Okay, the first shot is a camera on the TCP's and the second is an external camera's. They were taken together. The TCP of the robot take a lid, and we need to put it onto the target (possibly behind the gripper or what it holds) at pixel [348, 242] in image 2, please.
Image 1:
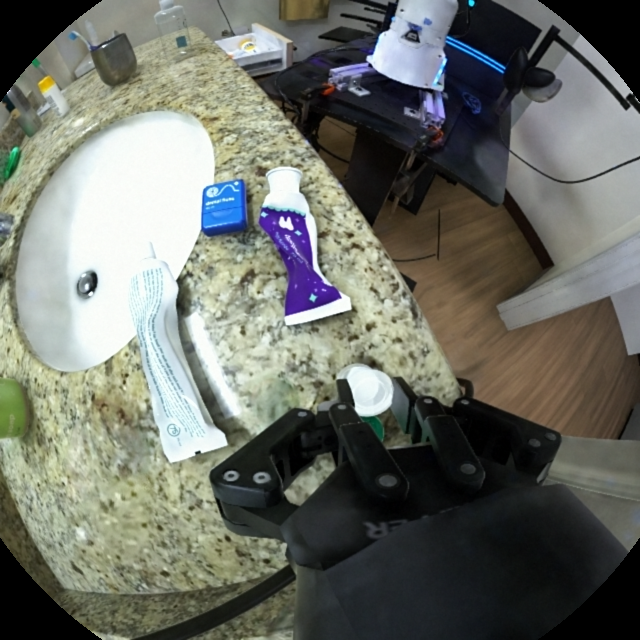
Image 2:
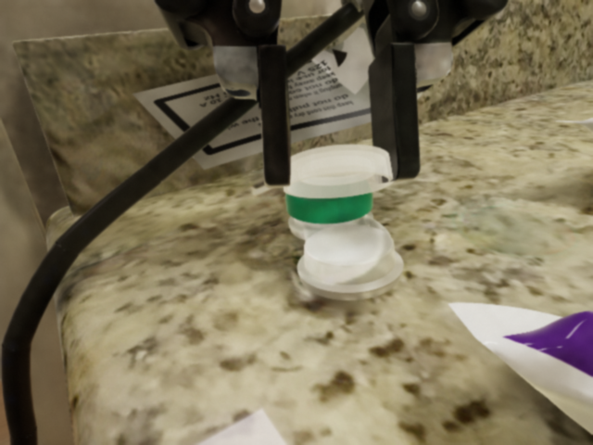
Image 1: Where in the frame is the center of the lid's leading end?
[368, 390]
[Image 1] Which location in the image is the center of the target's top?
[360, 384]
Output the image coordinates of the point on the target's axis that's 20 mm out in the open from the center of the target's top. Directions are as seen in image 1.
[367, 385]
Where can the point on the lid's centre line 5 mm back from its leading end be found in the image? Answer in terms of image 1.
[369, 395]
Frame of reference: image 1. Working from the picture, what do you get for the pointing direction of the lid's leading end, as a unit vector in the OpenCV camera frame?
[0.00, -0.35, 0.94]
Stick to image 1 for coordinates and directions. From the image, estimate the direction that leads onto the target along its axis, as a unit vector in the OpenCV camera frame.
[-0.08, 0.23, 0.97]
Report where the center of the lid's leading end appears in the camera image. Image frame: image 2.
[337, 187]
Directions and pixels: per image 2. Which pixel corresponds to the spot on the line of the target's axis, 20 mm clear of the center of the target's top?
[345, 179]
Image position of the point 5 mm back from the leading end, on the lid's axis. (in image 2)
[336, 170]
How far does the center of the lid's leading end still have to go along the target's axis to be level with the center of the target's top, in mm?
17 mm
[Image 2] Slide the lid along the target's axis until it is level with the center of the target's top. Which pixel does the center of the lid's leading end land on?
[340, 237]
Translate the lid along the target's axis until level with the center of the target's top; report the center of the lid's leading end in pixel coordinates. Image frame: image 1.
[362, 390]
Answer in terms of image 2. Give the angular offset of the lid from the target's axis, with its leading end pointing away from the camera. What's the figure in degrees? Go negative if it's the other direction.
-34.0
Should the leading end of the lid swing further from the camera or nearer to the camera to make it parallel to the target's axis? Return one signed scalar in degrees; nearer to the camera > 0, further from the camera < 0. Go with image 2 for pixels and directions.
-34.0
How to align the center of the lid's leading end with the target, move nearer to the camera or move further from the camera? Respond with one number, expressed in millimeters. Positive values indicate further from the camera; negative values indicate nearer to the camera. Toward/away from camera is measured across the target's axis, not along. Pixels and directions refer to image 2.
-3
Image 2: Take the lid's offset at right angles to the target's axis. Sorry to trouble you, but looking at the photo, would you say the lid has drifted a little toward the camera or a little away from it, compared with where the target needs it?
away
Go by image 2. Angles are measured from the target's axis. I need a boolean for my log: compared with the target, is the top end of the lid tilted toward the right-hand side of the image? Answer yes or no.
no
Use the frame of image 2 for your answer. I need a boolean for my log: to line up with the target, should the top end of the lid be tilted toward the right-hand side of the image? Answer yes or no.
yes
